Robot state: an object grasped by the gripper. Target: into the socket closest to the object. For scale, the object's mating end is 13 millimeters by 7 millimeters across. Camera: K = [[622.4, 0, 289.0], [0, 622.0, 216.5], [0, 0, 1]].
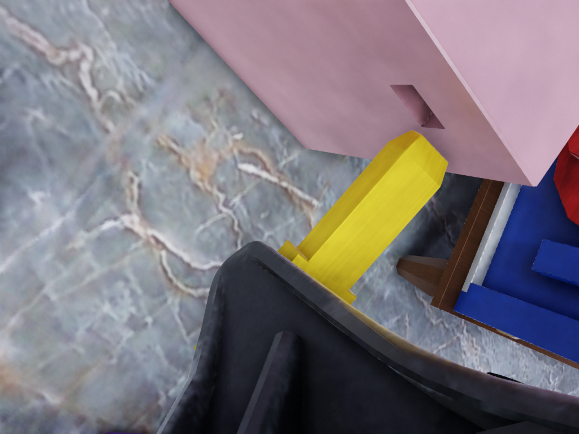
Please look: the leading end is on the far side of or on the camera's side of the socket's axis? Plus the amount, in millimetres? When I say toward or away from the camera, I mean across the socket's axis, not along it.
Camera's side, 2.9 mm
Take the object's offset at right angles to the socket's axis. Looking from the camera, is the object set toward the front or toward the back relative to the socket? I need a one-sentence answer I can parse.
It is set toward the front.
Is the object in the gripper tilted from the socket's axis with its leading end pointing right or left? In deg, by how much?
Right, 4.5 degrees
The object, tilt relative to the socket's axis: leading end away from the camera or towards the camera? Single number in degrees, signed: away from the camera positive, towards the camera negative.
-14.9
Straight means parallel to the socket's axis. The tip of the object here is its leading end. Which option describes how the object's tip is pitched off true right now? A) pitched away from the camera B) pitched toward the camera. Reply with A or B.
B
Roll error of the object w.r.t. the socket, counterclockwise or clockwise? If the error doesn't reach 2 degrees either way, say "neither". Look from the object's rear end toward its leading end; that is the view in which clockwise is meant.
neither
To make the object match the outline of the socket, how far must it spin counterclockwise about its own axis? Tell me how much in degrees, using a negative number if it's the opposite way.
-0.1
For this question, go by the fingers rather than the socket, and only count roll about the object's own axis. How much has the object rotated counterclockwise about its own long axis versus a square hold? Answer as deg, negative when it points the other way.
1.0
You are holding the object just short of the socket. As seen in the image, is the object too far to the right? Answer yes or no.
Yes
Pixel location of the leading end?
(430, 146)
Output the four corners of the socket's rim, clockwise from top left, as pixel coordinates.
(388, 84), (412, 84), (445, 129), (421, 127)
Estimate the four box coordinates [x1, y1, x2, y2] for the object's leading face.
[409, 127, 451, 164]
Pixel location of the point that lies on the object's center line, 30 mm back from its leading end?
(336, 254)
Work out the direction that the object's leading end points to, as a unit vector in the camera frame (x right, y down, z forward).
[0.65, -0.75, -0.08]
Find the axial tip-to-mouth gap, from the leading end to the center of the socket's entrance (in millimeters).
6.8 mm
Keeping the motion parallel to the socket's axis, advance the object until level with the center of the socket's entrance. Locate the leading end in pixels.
(448, 121)
